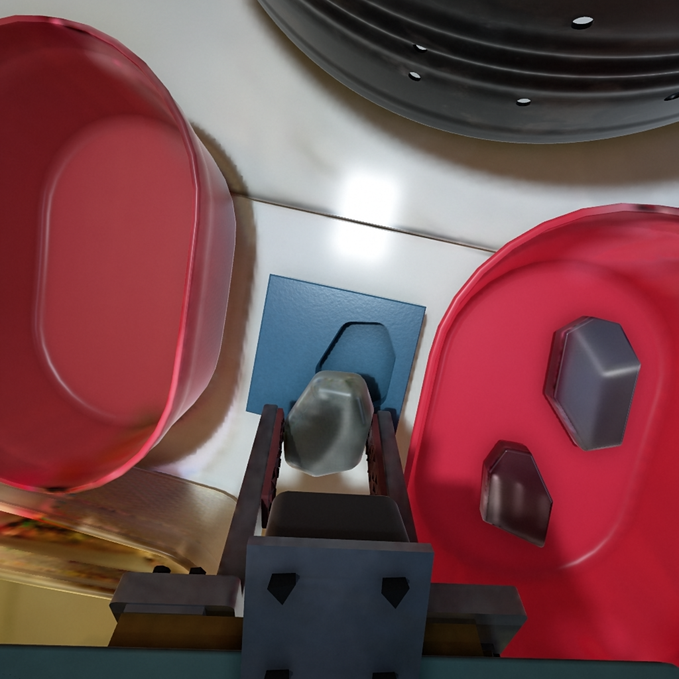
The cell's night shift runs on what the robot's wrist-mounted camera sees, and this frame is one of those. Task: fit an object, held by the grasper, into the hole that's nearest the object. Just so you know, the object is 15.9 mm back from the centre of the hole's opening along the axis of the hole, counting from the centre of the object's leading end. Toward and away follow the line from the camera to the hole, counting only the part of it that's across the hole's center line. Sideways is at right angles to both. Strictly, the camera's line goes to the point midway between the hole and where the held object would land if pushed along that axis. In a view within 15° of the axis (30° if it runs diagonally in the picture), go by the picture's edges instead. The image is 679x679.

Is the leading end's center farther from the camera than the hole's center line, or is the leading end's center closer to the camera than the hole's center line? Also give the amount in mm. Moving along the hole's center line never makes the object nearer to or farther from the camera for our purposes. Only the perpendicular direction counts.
Farther, 17.4 mm
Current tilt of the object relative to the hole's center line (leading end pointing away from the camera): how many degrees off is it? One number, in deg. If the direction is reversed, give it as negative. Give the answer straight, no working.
-13
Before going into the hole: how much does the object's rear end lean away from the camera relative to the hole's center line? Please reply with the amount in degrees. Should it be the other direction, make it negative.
13
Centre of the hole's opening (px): (353, 369)
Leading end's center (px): (331, 412)
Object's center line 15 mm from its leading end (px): (323, 431)
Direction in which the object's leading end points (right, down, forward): [0.20, -0.33, 0.92]
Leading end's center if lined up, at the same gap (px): (350, 376)
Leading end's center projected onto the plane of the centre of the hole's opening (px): (336, 401)
